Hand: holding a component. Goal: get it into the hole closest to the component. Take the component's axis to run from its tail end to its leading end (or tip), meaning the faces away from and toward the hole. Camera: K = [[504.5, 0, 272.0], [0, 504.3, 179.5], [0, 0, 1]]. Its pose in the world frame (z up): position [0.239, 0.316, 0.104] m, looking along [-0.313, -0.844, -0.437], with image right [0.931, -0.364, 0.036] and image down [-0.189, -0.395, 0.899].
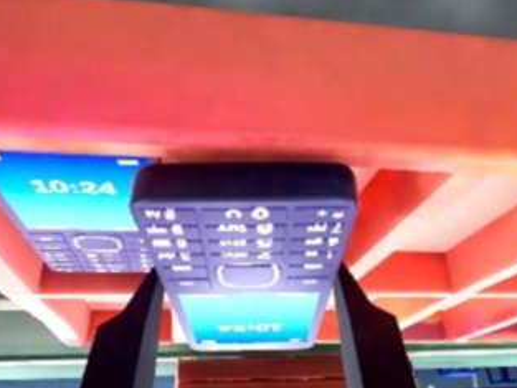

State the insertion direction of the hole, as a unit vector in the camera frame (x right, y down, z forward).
[-0.04, -0.90, 0.44]
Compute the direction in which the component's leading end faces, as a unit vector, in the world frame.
[-0.03, -0.12, -0.99]
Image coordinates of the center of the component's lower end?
(249,263)
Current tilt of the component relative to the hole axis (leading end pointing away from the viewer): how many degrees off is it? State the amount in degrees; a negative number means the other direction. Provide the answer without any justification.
7.0
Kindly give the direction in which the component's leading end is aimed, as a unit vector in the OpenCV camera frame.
[-0.02, -0.84, 0.54]
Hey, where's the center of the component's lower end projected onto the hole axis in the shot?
(290,273)
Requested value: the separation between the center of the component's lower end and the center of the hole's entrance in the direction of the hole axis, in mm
9.4 mm
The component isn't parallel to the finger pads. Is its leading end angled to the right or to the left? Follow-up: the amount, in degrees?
Right, 0.9°
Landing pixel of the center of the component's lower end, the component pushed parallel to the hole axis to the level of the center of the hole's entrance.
(249,238)
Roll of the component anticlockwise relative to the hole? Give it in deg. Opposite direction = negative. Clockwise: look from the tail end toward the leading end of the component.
8.7
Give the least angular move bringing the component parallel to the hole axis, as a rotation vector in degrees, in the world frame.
[7, -2, 0]
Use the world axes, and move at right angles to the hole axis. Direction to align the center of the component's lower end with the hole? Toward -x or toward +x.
+x
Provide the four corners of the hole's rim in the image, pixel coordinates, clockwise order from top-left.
(220,160), (454,172), (322,292), (197,292)
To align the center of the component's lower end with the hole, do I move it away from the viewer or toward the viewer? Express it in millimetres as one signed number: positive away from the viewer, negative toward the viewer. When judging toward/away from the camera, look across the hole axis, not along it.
14.6
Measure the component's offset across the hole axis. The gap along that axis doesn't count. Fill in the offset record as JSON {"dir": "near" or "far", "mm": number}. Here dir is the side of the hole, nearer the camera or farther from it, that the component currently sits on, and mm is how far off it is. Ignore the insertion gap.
{"dir": "near", "mm": 14.6}
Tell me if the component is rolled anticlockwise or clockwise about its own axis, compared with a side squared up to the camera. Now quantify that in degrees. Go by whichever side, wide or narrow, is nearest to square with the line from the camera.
Anticlockwise, 1.0°
